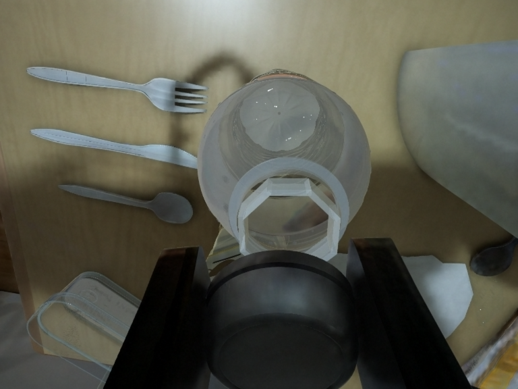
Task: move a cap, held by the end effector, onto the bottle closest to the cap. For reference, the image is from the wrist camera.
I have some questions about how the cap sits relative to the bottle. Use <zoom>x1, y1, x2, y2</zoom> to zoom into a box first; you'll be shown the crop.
<zoom>140, 79, 450, 389</zoom>
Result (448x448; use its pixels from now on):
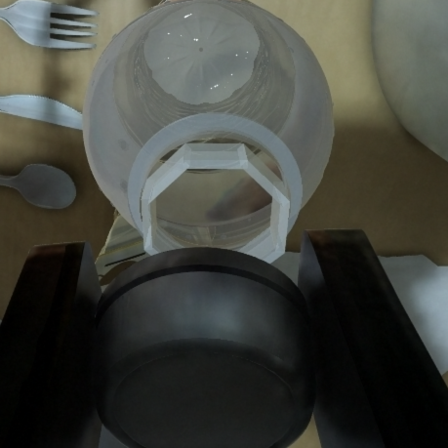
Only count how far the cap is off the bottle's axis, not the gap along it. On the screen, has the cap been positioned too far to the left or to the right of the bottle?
It has been positioned too far to the left.
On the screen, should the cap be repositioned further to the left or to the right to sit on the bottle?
It should be repositioned further to the right.
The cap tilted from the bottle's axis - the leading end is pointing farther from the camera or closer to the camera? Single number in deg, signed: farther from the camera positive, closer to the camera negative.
-5
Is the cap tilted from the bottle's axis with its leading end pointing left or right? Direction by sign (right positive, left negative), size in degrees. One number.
0
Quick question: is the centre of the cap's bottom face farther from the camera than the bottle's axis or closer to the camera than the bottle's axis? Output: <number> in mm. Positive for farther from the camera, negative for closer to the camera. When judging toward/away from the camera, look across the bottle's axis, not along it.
8.4
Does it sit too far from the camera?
Yes.
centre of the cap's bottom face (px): x=201, y=331
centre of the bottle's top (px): x=214, y=227
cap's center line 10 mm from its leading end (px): x=202, y=401
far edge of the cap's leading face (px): x=204, y=397
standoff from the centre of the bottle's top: 13.3 mm
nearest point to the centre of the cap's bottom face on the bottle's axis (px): x=217, y=282
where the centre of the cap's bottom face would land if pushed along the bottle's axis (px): x=200, y=270
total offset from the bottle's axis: 8.8 mm
